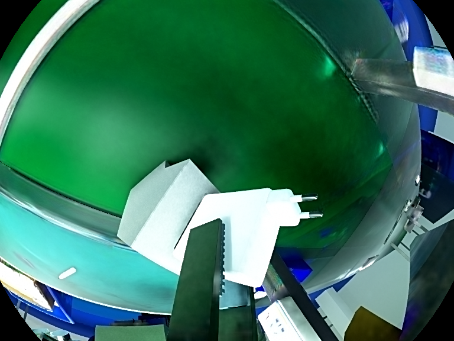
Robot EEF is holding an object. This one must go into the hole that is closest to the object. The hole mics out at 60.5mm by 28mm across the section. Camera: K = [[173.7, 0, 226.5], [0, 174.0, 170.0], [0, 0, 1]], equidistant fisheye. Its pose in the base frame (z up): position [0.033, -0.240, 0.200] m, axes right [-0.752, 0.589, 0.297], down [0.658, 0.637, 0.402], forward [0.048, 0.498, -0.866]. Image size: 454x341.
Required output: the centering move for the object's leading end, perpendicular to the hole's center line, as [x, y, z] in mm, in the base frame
[-3.2, 4.3, -3.1]

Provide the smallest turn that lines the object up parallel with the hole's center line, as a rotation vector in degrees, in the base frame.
[1, 1, 1]

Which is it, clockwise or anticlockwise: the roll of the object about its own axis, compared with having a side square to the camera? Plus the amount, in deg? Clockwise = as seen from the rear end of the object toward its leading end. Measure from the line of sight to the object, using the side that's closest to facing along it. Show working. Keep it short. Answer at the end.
Across its leading end, its midline runs from [182, 261] to [213, 203]
Square to the camera, that would run from [194, 264] to [203, 197]
So it's rolled about 25° clockwise
Answer: clockwise, 25°

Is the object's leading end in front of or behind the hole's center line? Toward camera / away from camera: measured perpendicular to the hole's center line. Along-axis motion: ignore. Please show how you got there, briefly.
Leading end at [198, 230], hole at [200, 228]
Gap along the axis ≈ 4.7 mm
Pushed straight in, it lands at [195, 230]
Its miss has a component of 5.2 px toward the viewer
Scale that way ≈ 0.92 px/mm
Offset = 5.2 / 0.92 = 5.7 mm
Answer: in front

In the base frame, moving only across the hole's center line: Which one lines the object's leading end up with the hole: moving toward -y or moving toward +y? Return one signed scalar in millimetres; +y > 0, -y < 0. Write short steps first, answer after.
Move toward the bottom of the picture ≈ -2.6 mm, along [0.67, 0.36, 0.65]
Move away from the viewer ≈ 5.6 mm, along [-0.26, 0.93, -0.25]
y: -2.6 × 0.36 + 5.6 × 0.93 = 4.3 mm
Answer: 4.3

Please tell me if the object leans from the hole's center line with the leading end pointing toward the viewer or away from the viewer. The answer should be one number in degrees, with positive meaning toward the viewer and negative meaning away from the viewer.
1

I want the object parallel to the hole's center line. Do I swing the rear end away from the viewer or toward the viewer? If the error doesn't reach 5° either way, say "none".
none

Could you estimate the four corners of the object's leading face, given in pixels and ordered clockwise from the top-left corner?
[204, 194], [221, 211], [193, 267], [171, 253]

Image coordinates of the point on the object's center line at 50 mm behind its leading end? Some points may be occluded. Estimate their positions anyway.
[249, 236]

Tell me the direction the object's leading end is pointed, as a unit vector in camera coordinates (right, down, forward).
[-0.75, 0.16, 0.64]

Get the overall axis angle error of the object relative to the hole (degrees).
1°
